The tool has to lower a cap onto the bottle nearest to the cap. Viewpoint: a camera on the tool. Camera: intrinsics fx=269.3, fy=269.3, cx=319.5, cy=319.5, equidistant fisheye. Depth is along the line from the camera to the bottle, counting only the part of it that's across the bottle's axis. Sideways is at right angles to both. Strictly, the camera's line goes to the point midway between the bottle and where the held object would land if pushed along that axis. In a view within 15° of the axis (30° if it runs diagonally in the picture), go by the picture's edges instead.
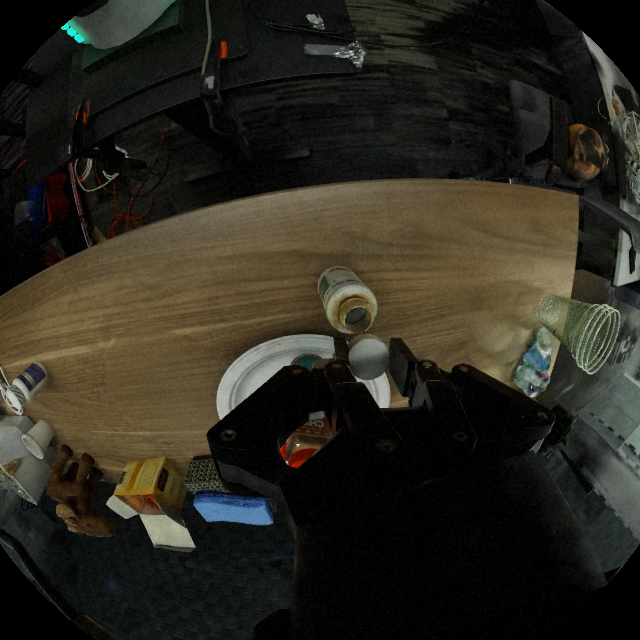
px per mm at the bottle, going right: 1.4
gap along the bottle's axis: 31.7 mm
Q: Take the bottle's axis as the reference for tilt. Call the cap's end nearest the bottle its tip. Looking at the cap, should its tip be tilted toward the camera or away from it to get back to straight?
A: toward
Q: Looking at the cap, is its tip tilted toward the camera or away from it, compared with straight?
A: away
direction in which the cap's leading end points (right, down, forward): [-0.03, -0.15, 0.99]
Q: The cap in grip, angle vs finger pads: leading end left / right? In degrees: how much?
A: 1 deg left
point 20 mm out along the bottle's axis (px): [365, 332]
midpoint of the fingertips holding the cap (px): [365, 350]
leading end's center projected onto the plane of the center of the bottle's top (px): [354, 333]
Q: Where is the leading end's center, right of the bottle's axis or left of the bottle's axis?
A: left
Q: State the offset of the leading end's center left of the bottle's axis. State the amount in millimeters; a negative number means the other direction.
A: 6.9
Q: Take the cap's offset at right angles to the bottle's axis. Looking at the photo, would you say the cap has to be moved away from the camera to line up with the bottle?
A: No
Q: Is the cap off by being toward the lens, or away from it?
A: Away from the lens, 8.1 mm.
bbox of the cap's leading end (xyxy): [344, 333, 386, 375]
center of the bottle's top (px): [358, 320]
